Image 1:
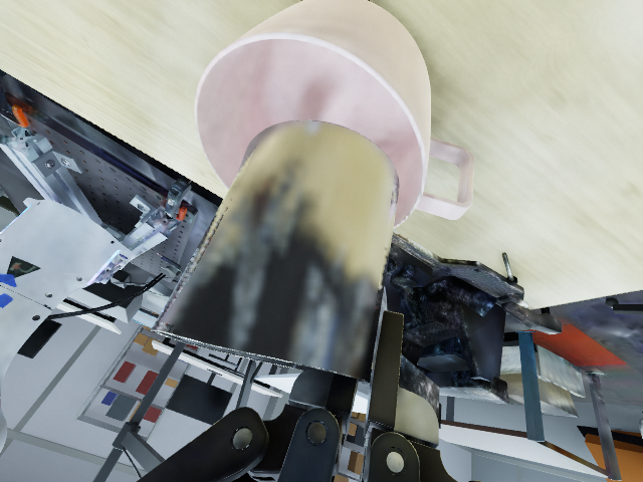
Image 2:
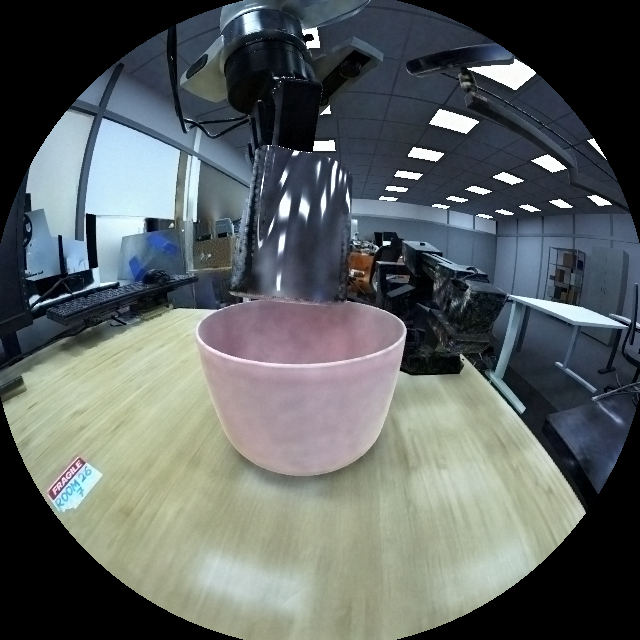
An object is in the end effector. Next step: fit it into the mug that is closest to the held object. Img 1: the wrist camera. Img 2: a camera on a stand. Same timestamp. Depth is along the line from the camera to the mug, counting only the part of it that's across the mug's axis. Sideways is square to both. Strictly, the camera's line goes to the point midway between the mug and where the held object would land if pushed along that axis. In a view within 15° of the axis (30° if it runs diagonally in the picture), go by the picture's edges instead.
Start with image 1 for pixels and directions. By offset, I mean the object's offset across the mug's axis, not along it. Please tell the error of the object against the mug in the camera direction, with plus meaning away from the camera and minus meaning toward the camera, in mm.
-9.4 mm
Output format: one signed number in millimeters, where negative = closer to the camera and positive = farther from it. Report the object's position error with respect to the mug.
-9.4
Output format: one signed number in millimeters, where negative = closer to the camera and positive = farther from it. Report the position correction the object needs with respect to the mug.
9.4
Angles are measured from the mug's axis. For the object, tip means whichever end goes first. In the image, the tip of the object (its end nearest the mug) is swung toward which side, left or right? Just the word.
left
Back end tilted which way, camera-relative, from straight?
Away from the camera.
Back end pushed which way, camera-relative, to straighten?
Toward the camera.
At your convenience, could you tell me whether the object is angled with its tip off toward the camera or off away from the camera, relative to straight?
Toward
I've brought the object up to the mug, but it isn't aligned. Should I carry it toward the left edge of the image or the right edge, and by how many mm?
The left edge, 10.4 mm
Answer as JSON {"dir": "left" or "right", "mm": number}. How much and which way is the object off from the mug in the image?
{"dir": "right", "mm": 10.4}
